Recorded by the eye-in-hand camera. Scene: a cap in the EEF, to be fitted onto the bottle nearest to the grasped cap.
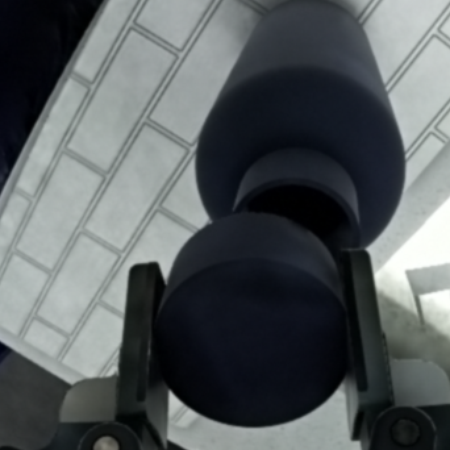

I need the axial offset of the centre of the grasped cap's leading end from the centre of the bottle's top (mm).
22.9 mm

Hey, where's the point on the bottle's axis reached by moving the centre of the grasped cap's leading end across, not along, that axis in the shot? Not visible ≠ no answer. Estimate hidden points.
(289,285)

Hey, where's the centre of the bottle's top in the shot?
(293,238)

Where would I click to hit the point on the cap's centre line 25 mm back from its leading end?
(252,346)

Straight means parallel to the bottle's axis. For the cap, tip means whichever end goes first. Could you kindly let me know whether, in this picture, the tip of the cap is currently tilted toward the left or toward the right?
The tip is tilted toward the left.

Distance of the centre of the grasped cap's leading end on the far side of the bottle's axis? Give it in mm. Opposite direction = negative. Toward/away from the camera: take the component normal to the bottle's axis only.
3.4

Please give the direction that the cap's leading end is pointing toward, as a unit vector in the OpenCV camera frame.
[0.06, -0.42, 0.91]

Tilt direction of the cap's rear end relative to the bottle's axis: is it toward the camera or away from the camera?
Toward

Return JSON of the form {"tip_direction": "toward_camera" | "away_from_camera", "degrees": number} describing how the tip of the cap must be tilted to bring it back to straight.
{"tip_direction": "toward_camera", "degrees": 8}

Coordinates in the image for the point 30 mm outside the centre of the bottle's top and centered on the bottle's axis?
(287,301)

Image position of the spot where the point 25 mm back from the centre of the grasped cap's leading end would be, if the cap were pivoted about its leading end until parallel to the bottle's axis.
(242,357)

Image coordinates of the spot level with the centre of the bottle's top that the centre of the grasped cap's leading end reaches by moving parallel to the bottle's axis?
(262,244)

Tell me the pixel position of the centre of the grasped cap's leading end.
(254,291)

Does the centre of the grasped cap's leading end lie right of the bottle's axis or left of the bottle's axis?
Left

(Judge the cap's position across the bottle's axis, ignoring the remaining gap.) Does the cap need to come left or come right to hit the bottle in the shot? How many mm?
Right, 8.3 mm

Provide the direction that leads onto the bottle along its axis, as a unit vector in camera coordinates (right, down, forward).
[0.14, -0.53, 0.84]
